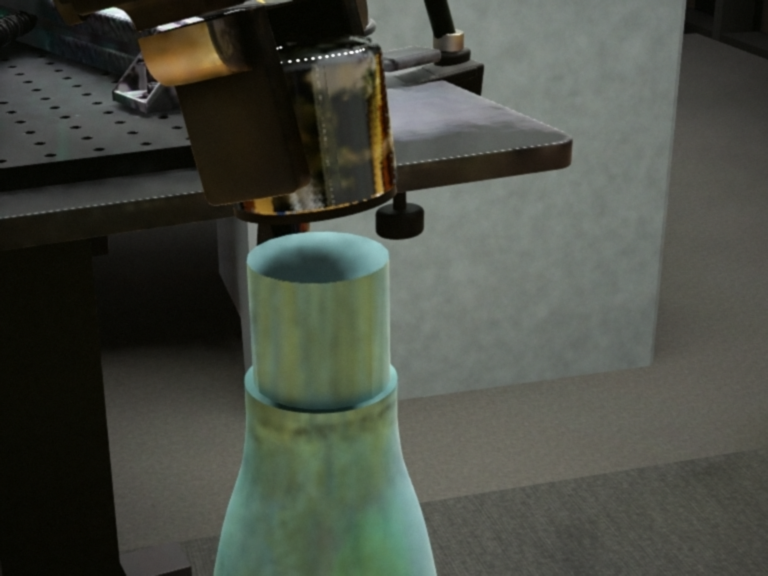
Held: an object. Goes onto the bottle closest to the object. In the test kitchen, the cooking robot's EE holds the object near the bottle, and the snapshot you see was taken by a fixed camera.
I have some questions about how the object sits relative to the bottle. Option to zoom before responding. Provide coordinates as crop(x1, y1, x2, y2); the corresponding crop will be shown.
crop(110, 0, 490, 380)
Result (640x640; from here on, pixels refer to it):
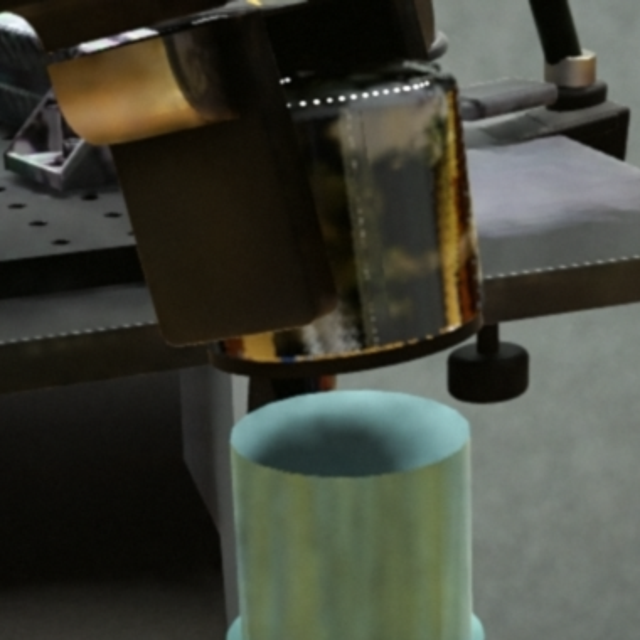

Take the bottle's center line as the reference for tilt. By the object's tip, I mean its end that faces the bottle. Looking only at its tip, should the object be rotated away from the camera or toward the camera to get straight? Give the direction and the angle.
Away from the camera, 4°

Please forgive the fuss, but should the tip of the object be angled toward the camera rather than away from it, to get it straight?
No

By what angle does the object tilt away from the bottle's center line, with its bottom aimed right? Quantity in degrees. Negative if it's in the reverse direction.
+8
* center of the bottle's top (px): (350, 430)
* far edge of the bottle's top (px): (349, 389)
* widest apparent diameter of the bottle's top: 239 px
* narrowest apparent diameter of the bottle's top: 85 px
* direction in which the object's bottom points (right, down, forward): [0.14, 0.94, 0.32]
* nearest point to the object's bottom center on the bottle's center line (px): (348, 340)
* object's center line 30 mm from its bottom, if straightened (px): (341, 114)
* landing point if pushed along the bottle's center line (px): (348, 430)
